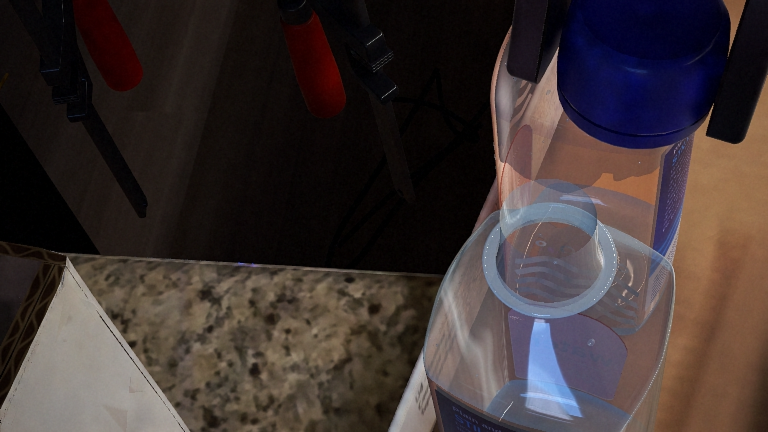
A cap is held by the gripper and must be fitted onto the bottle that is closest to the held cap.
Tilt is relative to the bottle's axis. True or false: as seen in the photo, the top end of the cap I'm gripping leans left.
False

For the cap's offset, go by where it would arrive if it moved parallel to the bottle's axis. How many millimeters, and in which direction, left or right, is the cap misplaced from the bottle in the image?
17.1 mm, right

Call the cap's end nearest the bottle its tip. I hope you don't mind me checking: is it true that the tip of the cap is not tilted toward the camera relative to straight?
No
